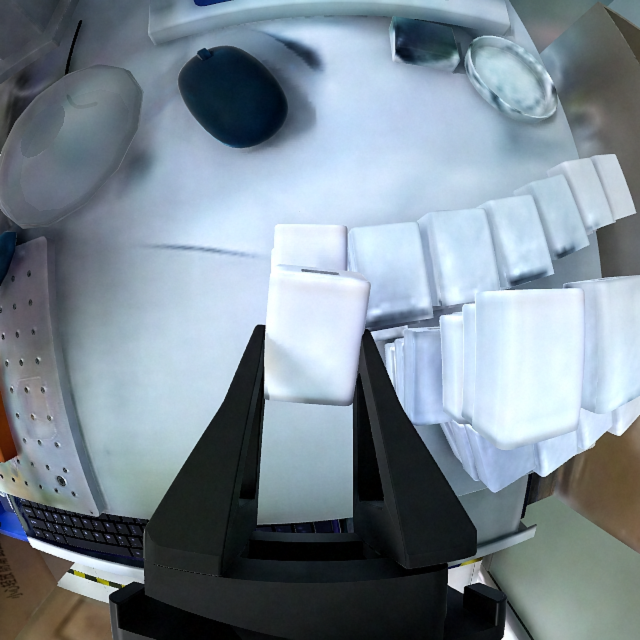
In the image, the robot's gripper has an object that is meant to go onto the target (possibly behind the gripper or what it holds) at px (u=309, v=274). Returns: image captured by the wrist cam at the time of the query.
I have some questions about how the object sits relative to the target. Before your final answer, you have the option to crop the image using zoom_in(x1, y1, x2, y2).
zoom_in(130, 100, 470, 440)
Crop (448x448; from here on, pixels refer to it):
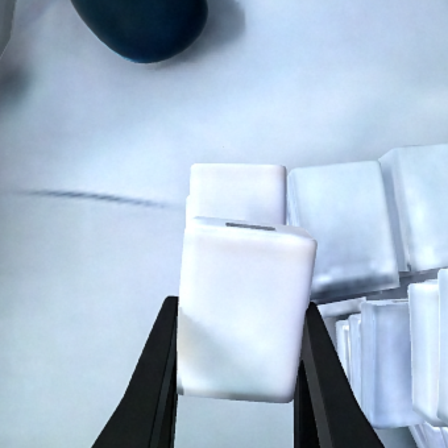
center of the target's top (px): (236, 230)
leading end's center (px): (240, 294)
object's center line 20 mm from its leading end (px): (242, 320)
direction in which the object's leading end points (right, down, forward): [-0.04, -0.32, 0.95]
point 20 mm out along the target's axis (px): (235, 224)

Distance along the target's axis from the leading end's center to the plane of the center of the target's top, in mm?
Unclear from nearly end-on: probably 0 to 15 mm. A side view would help.
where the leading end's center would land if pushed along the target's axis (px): (240, 292)
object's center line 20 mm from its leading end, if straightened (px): (240, 299)

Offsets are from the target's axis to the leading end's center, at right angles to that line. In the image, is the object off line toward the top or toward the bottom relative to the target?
Toward the bottom

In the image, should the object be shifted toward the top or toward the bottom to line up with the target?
Toward the top

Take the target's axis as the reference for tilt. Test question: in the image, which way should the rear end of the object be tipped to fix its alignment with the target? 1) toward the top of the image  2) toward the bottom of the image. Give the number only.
1

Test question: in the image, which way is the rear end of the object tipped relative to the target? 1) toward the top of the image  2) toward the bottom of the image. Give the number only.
2

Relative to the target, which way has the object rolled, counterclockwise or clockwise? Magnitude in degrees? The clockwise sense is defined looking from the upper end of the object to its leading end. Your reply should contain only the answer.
clockwise, 6 degrees

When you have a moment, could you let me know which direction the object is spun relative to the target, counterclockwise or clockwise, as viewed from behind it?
Clockwise

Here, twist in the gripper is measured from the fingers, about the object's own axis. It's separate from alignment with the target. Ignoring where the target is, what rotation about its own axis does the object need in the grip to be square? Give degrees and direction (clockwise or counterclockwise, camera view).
3° counterclockwise

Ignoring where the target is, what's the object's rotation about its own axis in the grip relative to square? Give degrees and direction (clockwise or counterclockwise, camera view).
3° clockwise

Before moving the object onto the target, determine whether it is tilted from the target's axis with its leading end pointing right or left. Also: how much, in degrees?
left, 1 degree
